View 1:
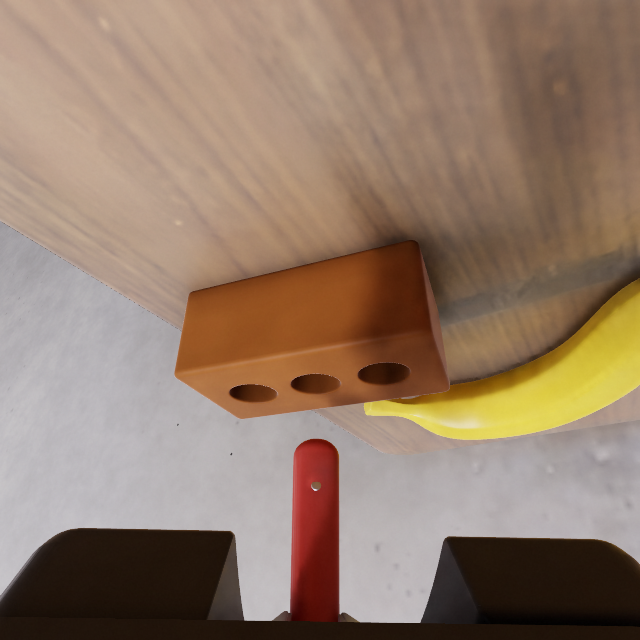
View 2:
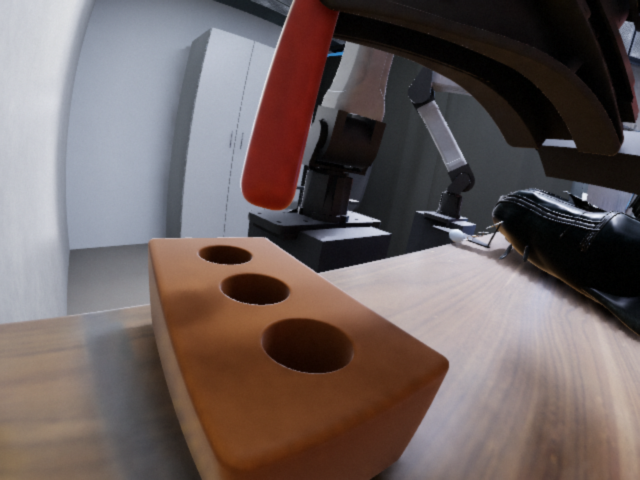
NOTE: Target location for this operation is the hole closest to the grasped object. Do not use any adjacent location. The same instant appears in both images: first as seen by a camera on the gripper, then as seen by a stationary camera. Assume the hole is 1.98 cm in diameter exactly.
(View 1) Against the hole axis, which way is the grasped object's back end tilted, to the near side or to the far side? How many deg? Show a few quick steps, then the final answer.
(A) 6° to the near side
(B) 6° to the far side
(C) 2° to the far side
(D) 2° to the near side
If it were straight, the grasped object would be seen about 73° from end-on
It's seen about 67° from end-on
Its back end leans 73 - 67 = 6° to the near side, so its leading end points to the far side
Answer: A
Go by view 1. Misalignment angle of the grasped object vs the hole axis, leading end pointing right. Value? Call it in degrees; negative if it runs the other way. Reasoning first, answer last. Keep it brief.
Leading end at (316, 441)
30 mm back along its center line: (315, 527)
If it were straight, that would be at (317, 529)
The difference has a component of 1.7 px left
At about 2.97 px/mm, that's 1.7 / 2.97 = 0.6 mm
Its back end leans asin(0.6 / 30) = 1° that way, so its leading end points right
Answer: 1
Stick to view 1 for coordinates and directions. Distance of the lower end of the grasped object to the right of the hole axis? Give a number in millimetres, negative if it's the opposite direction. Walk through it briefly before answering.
Leading end at (316, 441), hole at (315, 384)
Gap along the axis ≈ 23.1 mm
Pushed straight in, it lands at (315, 384)
Its miss has a component of 0.0 px left
Scale that way ≈ 2.5 px/mm
Offset = 0.0 / 2.5 = 0.0 mm
Answer: 0.0
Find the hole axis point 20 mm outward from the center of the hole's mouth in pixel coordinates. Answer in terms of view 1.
(316, 433)
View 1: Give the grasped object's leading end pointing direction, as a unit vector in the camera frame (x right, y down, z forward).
[0.01, -0.79, 0.61]
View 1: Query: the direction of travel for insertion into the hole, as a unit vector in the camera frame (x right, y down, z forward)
[-0.01, -0.85, 0.52]
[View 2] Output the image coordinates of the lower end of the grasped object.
(264, 207)
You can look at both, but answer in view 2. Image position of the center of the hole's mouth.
(255, 287)
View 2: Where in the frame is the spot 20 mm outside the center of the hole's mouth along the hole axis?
(262, 219)
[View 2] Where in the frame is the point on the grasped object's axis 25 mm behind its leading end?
(288, 115)
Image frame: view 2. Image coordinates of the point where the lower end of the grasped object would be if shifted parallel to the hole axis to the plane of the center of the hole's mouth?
(255, 287)
